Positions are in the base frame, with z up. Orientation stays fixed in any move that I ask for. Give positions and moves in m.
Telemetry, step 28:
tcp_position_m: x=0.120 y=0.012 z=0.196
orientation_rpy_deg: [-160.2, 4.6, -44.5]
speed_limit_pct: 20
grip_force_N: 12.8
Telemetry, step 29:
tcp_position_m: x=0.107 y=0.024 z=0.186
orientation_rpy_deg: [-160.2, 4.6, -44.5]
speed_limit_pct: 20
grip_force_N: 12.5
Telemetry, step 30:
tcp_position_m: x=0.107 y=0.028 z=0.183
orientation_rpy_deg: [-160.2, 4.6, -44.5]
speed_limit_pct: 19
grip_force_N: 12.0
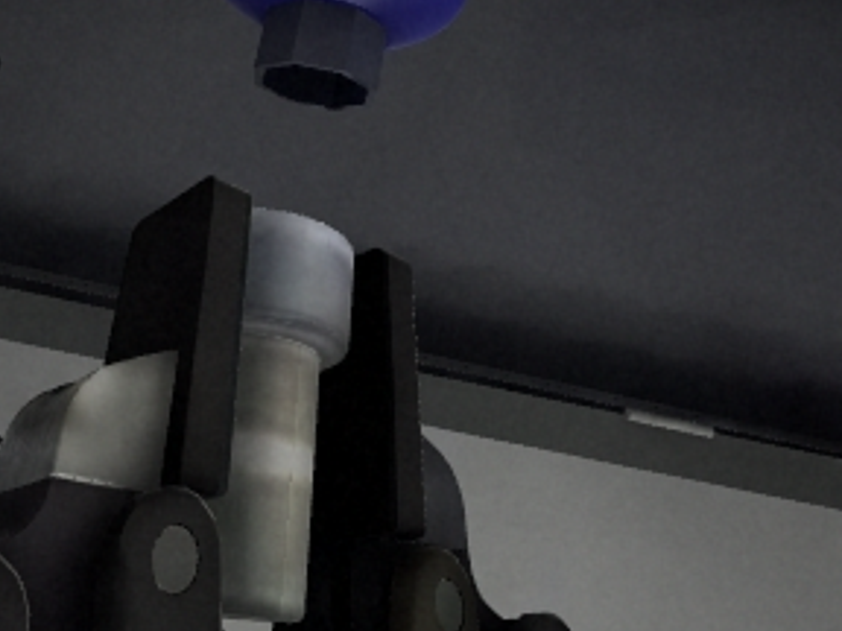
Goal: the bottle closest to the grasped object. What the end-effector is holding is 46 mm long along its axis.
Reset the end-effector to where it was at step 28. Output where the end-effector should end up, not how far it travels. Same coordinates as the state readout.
x=0.120 y=0.012 z=0.196
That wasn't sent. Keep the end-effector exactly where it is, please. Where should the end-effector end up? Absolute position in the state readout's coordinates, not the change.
x=0.107 y=0.028 z=0.183
